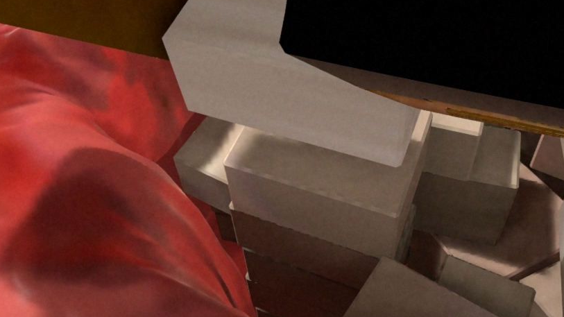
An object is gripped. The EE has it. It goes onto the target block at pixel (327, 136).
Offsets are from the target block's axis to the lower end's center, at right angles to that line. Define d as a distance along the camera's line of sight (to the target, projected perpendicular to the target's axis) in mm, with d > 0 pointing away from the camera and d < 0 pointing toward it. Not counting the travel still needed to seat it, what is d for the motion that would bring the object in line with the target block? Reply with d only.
7

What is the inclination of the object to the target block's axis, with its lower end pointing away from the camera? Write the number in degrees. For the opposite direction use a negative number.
+4

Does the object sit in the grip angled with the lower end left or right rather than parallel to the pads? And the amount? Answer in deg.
0°

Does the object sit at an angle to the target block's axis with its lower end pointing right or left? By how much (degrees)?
right, 2°

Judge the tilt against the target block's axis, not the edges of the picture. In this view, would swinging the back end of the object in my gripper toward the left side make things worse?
Yes

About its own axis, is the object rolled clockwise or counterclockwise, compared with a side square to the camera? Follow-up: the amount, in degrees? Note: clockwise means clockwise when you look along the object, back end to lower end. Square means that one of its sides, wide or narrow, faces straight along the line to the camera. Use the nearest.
clockwise, 24°

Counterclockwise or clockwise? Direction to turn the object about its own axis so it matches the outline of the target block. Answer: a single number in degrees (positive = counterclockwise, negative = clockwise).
+1

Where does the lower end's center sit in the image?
x=314, y=76

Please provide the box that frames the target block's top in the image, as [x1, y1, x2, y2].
[220, 73, 435, 218]

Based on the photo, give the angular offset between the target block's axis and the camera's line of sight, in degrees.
39°

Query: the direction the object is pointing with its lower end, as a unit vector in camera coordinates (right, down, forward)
[0.22, 0.62, 0.75]

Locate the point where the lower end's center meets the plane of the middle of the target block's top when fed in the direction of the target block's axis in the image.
x=317, y=165
